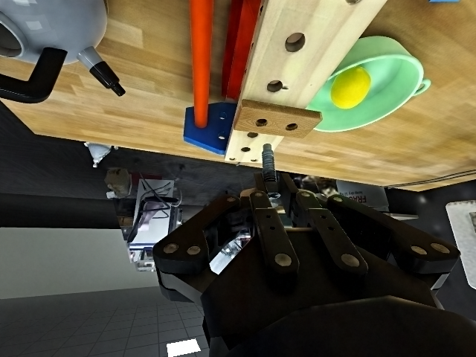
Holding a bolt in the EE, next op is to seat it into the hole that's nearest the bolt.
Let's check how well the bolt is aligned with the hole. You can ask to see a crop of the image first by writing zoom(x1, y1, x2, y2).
zoom(220, 70, 320, 170)
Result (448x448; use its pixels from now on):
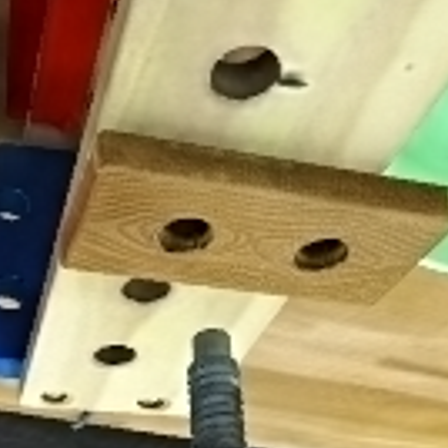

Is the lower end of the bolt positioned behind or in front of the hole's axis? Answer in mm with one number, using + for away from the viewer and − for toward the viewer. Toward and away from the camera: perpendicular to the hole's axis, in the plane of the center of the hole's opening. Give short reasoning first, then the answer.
Leading end at (211, 338), hole at (185, 236)
Gap along the axis ≈ 33.1 mm
Pushed straight in, it lands at (201, 212)
Its miss has a component of 21.9 px toward the viewer
Scale that way ≈ 2.58 px/mm
Offset = 21.9 / 2.58 = 8.5 mm
Answer: -8.5
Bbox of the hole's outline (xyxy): [158, 219, 213, 252]
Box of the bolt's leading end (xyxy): [191, 327, 230, 348]
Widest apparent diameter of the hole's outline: 55 px
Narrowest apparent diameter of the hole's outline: 33 px
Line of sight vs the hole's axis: 54 deg
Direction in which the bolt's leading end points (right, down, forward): [0.00, -0.91, 0.42]
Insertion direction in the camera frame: [-0.02, -0.94, 0.34]
